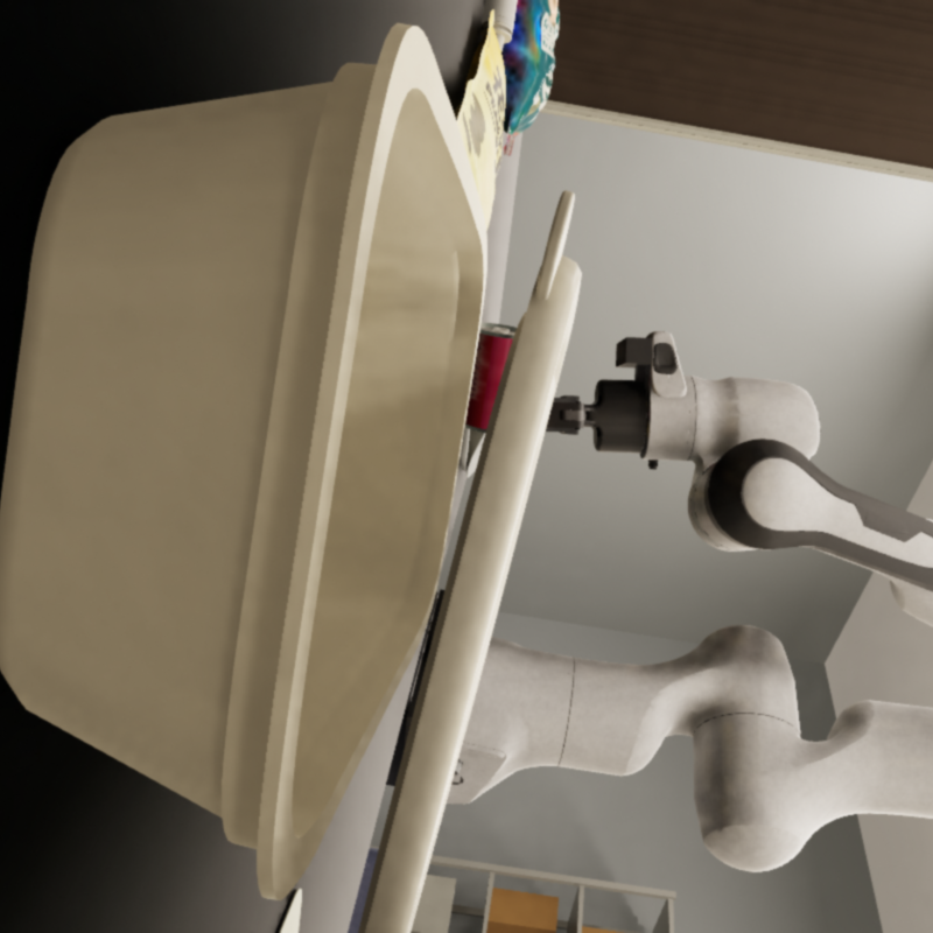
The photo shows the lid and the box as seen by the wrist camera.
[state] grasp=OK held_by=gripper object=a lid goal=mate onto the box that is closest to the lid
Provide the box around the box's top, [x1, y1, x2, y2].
[278, 27, 487, 898]
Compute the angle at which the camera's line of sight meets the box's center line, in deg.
83
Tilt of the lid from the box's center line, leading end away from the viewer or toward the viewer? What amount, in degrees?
0°
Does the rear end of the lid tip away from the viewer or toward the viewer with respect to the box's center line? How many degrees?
0°
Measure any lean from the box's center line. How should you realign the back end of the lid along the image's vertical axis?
Tilt it up
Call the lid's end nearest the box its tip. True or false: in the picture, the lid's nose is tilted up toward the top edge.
True
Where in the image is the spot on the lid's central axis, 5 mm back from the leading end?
[502, 562]
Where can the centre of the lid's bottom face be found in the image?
[480, 557]
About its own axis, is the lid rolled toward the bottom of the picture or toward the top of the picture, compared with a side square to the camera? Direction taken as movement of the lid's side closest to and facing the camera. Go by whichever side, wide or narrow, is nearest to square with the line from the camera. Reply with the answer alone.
Down
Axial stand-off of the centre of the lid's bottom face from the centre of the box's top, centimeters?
1.55 cm
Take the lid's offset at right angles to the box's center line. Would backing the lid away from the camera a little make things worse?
Yes
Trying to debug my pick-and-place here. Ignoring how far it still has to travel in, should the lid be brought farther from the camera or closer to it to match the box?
Closer
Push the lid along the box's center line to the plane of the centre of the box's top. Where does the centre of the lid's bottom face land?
[413, 546]
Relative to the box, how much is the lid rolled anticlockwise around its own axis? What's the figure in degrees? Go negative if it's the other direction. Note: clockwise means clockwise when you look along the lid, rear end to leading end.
2
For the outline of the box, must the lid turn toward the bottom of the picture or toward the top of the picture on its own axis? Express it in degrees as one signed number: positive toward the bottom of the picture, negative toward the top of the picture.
-2
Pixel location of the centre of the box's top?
[427, 445]
